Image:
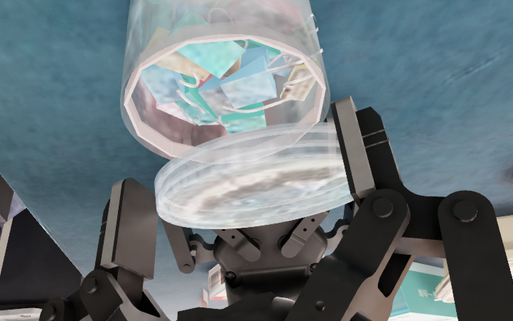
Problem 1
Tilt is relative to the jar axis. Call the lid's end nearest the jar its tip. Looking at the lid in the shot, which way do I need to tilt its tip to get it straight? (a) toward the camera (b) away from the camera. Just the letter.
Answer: b

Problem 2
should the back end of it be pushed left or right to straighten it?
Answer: left

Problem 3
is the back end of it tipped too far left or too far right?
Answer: right

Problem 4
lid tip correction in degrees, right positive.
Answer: 4

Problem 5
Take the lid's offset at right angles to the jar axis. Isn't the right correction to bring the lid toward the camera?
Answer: Yes

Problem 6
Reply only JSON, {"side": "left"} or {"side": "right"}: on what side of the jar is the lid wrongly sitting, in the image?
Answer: {"side": "right"}

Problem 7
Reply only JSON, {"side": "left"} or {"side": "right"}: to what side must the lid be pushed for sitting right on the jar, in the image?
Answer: {"side": "left"}

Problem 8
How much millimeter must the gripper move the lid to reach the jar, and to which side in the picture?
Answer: 15.8 mm to the left
